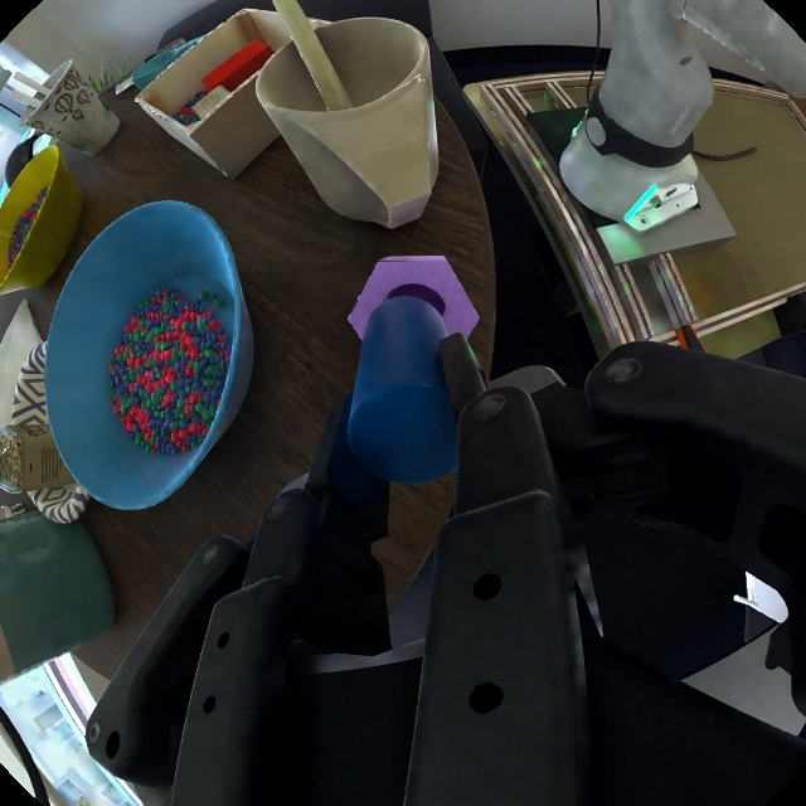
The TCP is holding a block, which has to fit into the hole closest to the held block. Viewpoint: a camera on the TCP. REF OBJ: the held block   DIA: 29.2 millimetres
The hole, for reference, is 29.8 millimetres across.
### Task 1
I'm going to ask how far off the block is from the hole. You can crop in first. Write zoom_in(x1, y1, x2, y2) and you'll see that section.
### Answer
zoom_in(240, 200, 490, 450)
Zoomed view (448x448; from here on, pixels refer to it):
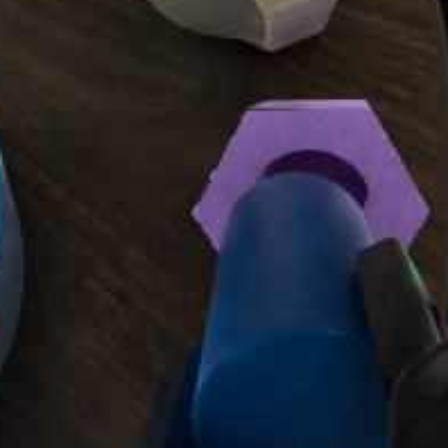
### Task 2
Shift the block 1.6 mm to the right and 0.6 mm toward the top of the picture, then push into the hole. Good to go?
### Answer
No. Swing the block's rear end 6° to the left and 8° toward the top of the picture, pivoting on its leading end. Then make that move, and guide it straight in.
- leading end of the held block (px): (295, 240)
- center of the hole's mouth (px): (309, 211)
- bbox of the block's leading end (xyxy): [222, 171, 367, 304]
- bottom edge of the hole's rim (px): (309, 271)
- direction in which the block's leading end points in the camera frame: [-0.02, -0.55, 0.83]
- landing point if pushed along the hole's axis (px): (302, 214)
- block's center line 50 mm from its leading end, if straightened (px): (269, 337)
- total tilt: 10°
